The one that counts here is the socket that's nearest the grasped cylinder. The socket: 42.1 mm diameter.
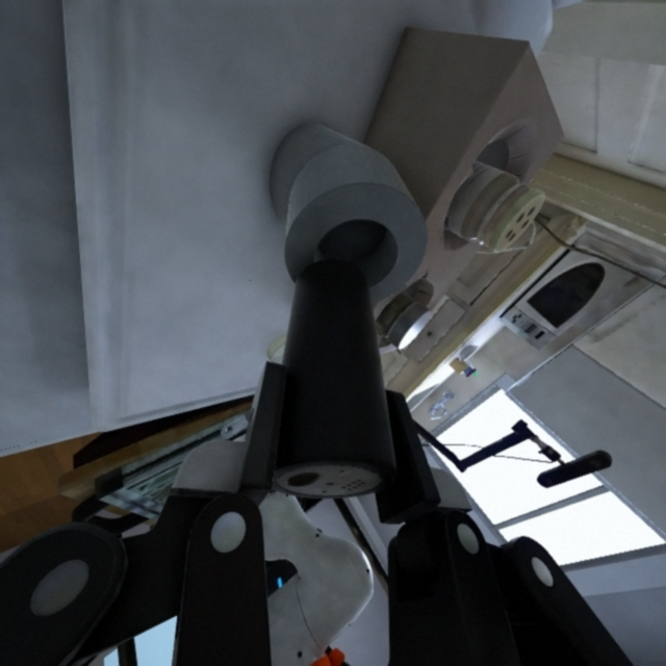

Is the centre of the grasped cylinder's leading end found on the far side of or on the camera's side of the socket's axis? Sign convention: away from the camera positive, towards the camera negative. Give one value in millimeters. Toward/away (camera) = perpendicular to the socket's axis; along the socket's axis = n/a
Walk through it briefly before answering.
Leading end at x=331, y=293, socket at x=355, y=260
Gap along the axis ≈ 4.6 mm
Pushed straight in, it lands at x=331, y=287
Its miss has a component of 23.0 px away from the camera
Scale that way ≈ 1.49 px/mm
Offset = 23.0 / 1.49 = 15.4 mm
So: +15.4
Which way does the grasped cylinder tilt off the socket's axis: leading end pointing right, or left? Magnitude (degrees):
Right, 2°
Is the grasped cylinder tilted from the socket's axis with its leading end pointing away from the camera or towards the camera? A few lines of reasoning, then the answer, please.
If it were straight, the grasped cylinder would be seen about 43° from end-on
It's seen about 35° from end-on
Its tail end leans 43 - 35 = 8° towards the camera, so its leading end points away from the camera
So: Away
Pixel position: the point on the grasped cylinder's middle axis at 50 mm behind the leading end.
x=332, y=365
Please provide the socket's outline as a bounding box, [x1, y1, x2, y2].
[314, 219, 397, 291]
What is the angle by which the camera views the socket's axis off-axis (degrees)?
37°
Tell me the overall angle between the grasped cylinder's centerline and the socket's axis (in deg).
9°
